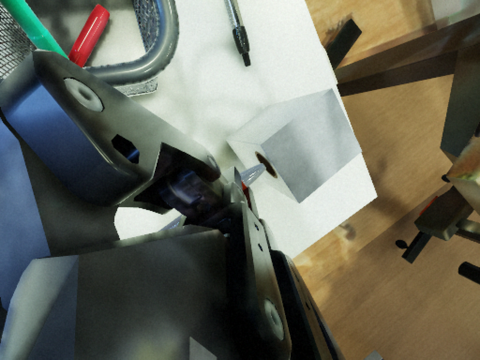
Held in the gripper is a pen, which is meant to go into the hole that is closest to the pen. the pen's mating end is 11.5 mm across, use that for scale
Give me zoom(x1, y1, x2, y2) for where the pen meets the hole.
zoom(230, 130, 330, 230)
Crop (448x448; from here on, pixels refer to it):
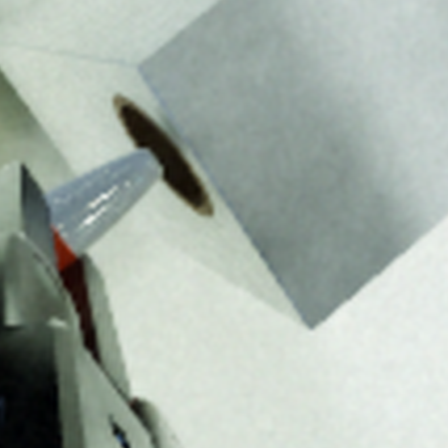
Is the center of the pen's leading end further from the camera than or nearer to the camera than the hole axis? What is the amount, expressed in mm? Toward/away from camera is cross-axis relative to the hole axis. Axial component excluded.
Hard to tell from this view: probably between 7.0 mm nearer and 4.0 mm further. A closer look or another angle would help.
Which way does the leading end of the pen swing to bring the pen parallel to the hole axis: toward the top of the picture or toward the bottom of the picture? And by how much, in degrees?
4° up
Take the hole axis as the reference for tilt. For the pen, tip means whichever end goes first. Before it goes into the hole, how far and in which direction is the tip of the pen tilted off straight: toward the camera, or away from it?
11° toward the camera
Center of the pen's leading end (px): [155, 159]
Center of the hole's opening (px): [161, 156]
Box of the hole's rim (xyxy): [121, 105, 204, 206]
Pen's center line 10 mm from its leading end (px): [94, 202]
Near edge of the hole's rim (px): [173, 147]
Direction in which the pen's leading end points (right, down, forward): [0.81, -0.57, -0.11]
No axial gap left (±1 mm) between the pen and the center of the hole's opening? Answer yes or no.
Yes
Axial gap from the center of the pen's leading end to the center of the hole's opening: 0.9 mm
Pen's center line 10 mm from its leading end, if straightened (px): [97, 206]
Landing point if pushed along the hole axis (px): [160, 154]
